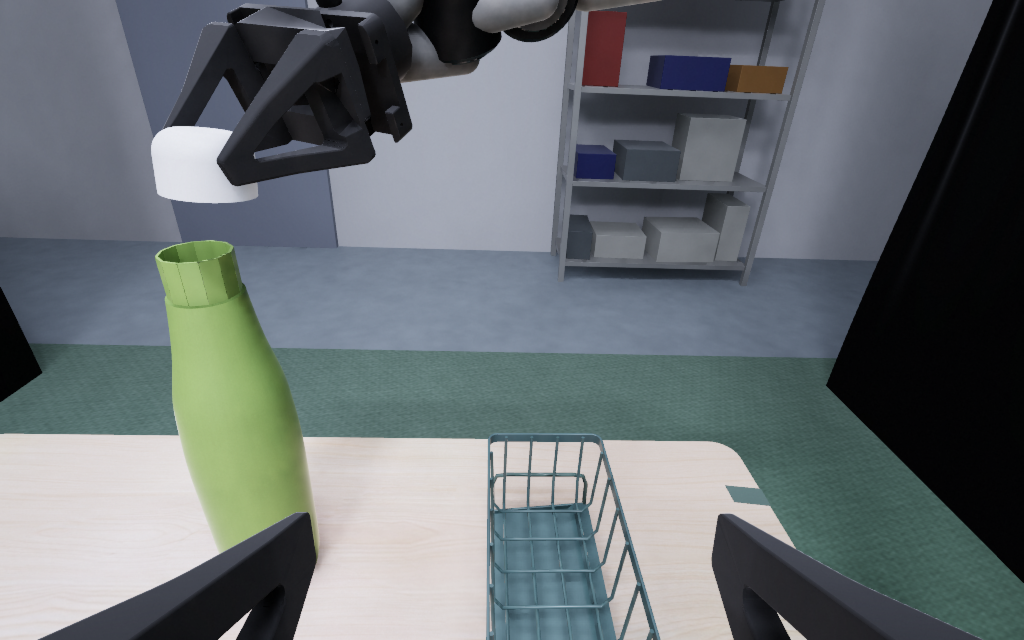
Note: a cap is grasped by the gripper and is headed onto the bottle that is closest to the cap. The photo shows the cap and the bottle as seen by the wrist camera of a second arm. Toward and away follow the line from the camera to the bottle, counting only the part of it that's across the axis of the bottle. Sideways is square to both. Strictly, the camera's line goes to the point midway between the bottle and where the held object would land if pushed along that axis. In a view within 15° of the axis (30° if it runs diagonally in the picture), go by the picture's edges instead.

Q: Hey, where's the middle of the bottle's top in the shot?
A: (195, 251)
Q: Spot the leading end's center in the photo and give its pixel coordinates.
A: (209, 193)
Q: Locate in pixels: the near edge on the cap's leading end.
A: (213, 203)
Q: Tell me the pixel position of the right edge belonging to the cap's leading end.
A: (257, 194)
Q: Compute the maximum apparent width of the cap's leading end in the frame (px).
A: 101
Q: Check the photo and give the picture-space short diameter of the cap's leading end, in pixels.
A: 17
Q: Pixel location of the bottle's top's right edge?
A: (233, 246)
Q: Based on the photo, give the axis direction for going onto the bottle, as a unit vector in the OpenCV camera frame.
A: [-0.04, 0.89, 0.46]
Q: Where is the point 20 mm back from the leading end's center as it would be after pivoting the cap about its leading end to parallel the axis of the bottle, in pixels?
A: (199, 152)
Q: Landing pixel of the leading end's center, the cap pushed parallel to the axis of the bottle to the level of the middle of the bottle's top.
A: (225, 259)
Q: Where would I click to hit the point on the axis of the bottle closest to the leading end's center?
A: (178, 187)
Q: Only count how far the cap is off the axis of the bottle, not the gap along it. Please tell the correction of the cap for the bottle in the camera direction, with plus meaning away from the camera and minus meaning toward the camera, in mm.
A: +20.1 mm
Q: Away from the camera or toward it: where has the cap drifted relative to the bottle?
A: Toward it
